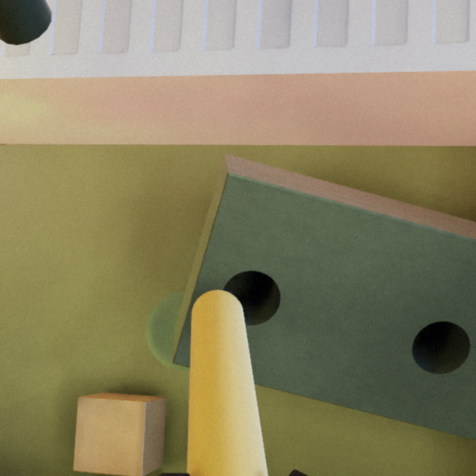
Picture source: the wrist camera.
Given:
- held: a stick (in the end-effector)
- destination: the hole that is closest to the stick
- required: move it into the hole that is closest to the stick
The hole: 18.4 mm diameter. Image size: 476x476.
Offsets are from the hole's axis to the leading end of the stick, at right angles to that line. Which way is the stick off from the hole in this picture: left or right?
left
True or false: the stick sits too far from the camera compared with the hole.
False
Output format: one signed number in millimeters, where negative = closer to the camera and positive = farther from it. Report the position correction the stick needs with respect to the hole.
3.4
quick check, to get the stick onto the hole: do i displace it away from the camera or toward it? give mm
away from the camera, 3.4 mm
